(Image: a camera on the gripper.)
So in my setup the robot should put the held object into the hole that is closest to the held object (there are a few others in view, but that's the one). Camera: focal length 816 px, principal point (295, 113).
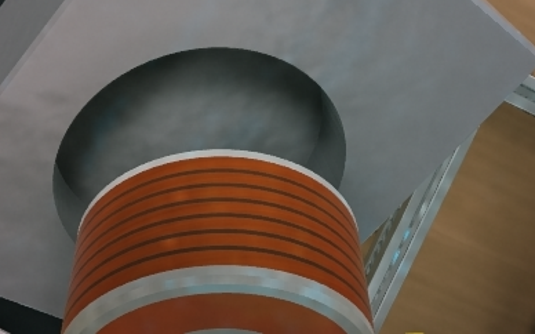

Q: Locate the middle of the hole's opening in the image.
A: (205, 177)
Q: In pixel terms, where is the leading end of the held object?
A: (219, 246)
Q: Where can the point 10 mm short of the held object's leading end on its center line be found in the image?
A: (220, 298)
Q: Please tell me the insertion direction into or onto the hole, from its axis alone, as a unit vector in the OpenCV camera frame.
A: [-0.26, -0.54, 0.80]
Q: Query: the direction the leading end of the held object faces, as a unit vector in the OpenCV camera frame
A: [-0.07, -0.66, 0.75]
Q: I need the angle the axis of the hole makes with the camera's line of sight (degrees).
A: 39
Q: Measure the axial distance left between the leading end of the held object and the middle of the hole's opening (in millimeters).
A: 8.9
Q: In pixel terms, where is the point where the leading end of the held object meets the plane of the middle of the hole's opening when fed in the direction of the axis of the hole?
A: (210, 210)
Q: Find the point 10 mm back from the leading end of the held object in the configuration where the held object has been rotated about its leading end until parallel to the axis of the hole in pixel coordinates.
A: (232, 291)
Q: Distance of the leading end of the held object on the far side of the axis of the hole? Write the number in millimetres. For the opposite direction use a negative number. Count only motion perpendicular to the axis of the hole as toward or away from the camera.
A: +7.1
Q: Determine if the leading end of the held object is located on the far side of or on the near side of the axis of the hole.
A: Far side
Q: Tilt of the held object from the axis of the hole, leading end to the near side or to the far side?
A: Near side
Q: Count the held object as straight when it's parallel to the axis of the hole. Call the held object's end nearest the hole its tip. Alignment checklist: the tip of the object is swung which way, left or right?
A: right
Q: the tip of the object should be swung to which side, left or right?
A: left
